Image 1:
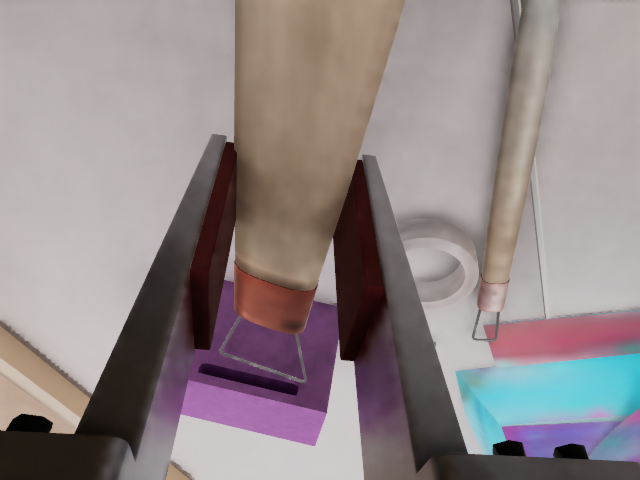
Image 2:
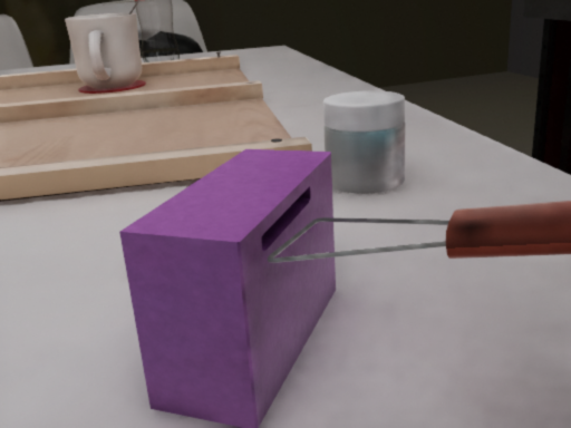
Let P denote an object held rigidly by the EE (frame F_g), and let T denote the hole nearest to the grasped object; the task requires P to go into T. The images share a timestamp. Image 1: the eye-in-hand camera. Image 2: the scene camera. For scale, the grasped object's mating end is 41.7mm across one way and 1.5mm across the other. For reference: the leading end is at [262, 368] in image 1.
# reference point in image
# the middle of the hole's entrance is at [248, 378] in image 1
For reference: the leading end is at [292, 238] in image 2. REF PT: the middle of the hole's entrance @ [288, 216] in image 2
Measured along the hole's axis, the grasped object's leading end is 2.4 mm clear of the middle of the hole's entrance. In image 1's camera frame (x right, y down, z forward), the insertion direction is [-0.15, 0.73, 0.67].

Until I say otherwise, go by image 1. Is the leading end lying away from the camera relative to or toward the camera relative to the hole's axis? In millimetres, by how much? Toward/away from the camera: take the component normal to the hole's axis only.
away, 4.3 mm

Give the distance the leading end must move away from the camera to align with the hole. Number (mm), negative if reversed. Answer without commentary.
-4.3

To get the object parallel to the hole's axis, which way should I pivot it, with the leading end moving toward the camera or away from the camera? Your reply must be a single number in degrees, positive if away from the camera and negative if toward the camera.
-9.3

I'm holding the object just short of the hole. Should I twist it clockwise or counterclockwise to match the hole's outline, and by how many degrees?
Counterclockwise, 5.1 degrees.

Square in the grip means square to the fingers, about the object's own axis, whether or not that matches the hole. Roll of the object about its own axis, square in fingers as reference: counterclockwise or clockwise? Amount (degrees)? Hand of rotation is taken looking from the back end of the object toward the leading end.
clockwise, 15.7°
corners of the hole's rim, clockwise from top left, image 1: [201, 362], [299, 385], [297, 396], [197, 372]
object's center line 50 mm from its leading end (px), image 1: [270, 316]
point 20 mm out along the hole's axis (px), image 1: [250, 354]
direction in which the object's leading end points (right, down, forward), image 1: [-0.16, 0.61, 0.78]
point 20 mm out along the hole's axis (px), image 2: [351, 220]
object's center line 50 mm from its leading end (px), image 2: [459, 229]
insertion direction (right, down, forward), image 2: [-0.94, -0.07, 0.34]
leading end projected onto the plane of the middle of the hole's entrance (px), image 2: [284, 237]
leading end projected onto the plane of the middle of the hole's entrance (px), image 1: [262, 370]

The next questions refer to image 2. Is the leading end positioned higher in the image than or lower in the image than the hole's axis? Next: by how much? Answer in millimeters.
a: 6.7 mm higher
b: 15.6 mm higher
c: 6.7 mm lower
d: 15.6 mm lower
c

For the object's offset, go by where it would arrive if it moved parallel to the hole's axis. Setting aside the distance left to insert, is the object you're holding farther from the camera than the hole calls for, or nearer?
Nearer

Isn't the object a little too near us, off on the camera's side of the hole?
Yes

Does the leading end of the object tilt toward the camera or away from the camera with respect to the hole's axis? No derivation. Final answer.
away

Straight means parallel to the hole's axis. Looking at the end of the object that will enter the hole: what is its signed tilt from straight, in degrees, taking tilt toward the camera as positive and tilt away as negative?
-5.6°
